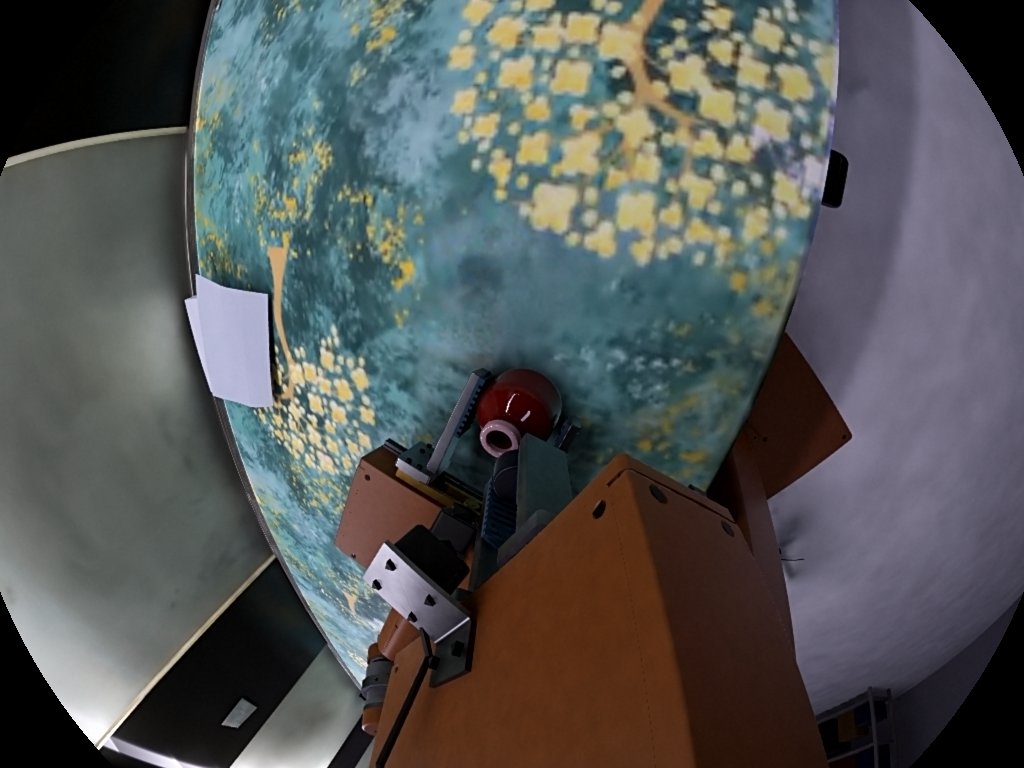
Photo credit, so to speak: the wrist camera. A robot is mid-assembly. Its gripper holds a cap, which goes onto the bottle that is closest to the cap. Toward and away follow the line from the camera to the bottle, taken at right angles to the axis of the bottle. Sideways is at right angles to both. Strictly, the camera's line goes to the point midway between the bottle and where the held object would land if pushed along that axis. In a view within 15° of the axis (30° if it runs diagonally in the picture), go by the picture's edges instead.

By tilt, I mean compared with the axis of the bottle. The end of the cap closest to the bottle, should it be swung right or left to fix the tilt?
It should be swung right.
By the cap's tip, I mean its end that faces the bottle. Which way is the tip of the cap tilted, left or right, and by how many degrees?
Left, 13.3 degrees
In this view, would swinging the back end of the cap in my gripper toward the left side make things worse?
No
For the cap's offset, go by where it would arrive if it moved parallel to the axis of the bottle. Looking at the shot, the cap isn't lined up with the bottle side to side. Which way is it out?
Right
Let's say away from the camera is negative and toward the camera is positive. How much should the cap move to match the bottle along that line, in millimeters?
+1.7 mm
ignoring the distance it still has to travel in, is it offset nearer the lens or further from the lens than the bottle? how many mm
further from the lens, 1.7 mm
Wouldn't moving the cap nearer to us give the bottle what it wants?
Yes
